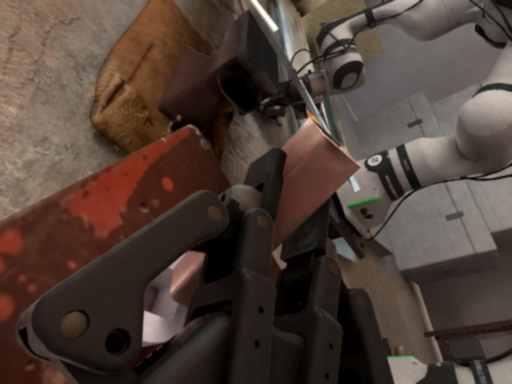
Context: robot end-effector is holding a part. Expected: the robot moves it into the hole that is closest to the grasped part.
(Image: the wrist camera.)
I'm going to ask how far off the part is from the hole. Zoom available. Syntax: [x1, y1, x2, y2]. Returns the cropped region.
[120, 204, 300, 384]
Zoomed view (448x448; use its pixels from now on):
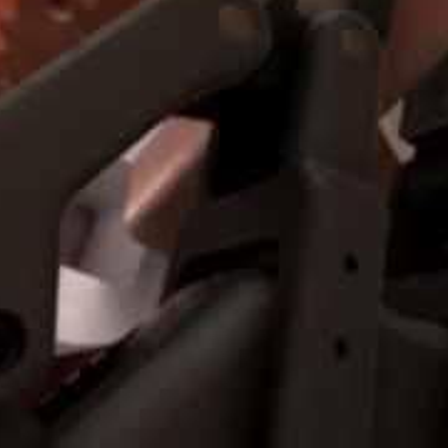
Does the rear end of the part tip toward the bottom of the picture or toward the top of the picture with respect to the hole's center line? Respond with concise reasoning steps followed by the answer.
Leading end at [176, 213]
10 mm back along its center line: [203, 185]
If it were straight, that would be at [199, 204]
The difference has a component of 15.9 px toward the top of the picture
At about 4.85 px/mm, that's 15.9 / 4.85 = 3.3 mm
Its rear end leans asin(3.3 / 10) = 19° that way, so its leading end points toward the bottom of the picture
So: up
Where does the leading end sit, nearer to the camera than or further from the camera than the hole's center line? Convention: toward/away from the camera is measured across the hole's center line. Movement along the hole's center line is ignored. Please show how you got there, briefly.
Leading end at [176, 213], hole at [100, 212]
Gap along the axis ≈ 9.0 mm
Pushed straight in, it lands at [156, 221]
Its miss has a component of 50.6 px further from the camera
Scale that way ≈ 4.3 px/mm
Offset = 50.6 / 4.3 = 11.8 mm
So: further
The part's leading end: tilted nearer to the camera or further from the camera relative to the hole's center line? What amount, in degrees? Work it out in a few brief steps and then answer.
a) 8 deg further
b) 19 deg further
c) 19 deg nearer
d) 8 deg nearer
Leading end at [176, 213]
10 mm back along its center line: [203, 185]
If it were straight, that would be at [199, 204]
The difference has a component of 13.2 px further from the camera
At about 4.18 px/mm, that's 13.2 / 4.18 = 3.2 mm
Its rear end leans asin(3.2 / 10) = 19° that way, so its leading end points nearer to the camera
So: c
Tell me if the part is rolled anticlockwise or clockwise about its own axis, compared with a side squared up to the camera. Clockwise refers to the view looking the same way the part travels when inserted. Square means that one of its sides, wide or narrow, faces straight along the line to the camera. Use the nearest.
anticlockwise
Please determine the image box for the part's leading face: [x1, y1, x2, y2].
[121, 150, 222, 281]
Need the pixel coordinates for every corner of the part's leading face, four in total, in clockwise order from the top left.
[134, 150], [222, 194], [220, 281], [121, 236]
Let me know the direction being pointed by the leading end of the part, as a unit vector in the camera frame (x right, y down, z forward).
[-0.64, 0.69, 0.32]
